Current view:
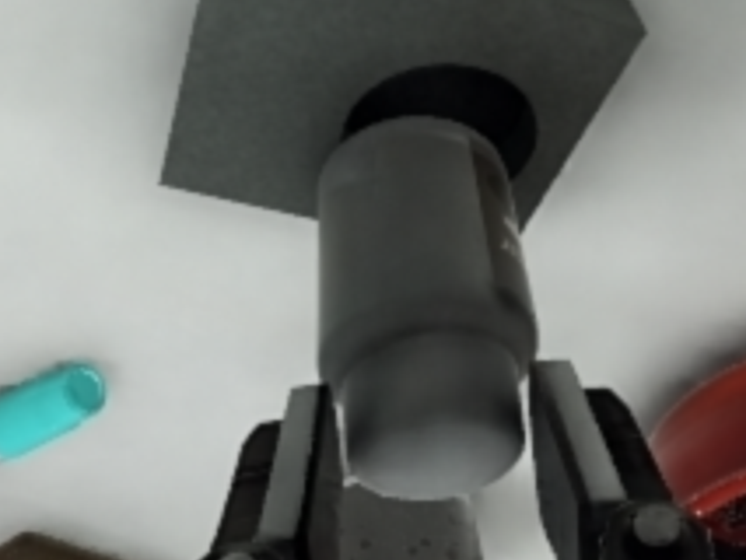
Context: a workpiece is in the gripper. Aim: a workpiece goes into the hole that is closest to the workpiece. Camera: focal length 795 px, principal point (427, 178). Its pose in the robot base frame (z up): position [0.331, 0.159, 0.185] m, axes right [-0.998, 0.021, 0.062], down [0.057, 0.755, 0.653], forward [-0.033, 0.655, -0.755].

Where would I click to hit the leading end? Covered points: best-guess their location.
(411, 182)
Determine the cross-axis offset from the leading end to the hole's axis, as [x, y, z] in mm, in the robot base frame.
[-6.8, -11.0, 0.0]
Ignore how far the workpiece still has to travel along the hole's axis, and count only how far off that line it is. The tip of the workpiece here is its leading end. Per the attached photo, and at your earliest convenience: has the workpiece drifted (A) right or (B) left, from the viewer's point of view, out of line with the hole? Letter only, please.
B
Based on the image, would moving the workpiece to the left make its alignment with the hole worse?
Yes
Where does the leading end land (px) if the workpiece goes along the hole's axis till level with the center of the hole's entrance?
(411, 180)
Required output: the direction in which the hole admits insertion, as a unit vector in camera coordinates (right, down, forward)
[-0.06, -0.65, 0.75]
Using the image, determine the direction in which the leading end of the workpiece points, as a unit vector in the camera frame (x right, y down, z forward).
[-0.08, -0.65, 0.75]
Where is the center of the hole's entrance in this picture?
(439, 142)
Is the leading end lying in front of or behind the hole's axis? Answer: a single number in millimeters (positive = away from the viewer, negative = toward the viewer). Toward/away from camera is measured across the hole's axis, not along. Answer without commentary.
11
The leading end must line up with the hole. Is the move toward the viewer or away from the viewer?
toward
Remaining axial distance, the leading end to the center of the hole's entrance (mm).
1 mm
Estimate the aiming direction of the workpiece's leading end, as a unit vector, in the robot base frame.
[0.02, 0.00, -1.00]
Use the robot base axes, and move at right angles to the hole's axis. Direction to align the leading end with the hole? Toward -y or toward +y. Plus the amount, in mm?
-y, 11 mm
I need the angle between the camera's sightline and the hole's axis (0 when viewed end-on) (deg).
39°
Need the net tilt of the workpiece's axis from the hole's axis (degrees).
1°
